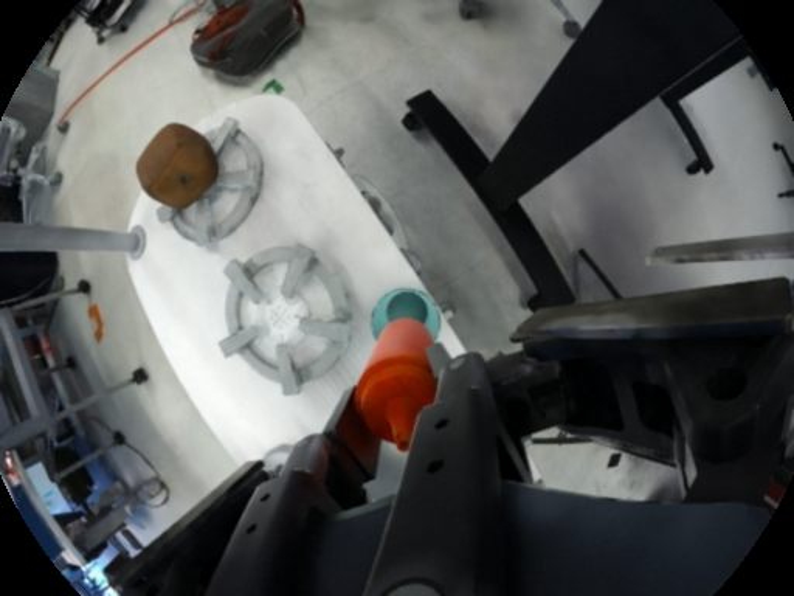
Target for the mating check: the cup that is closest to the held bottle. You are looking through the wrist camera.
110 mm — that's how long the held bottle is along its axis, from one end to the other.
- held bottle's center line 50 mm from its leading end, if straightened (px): (403, 368)
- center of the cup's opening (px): (405, 323)
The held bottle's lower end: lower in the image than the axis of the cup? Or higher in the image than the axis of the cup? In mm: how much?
lower, 11.0 mm
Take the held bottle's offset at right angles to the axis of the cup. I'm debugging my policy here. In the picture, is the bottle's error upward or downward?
Downward
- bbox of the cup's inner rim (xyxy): [372, 290, 439, 356]
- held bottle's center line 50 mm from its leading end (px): (404, 371)
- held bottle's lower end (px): (405, 344)
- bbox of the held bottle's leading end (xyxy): [378, 317, 432, 370]
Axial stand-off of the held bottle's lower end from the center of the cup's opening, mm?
Unclear from nearly end-on: roughly 9 to 30 mm. A side view would settle it.
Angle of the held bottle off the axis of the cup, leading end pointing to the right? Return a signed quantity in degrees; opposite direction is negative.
-1
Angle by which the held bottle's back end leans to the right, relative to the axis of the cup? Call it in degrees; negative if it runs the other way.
1
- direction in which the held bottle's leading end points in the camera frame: [0.04, -0.09, 1.00]
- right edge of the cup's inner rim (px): (439, 323)
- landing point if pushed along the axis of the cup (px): (406, 339)
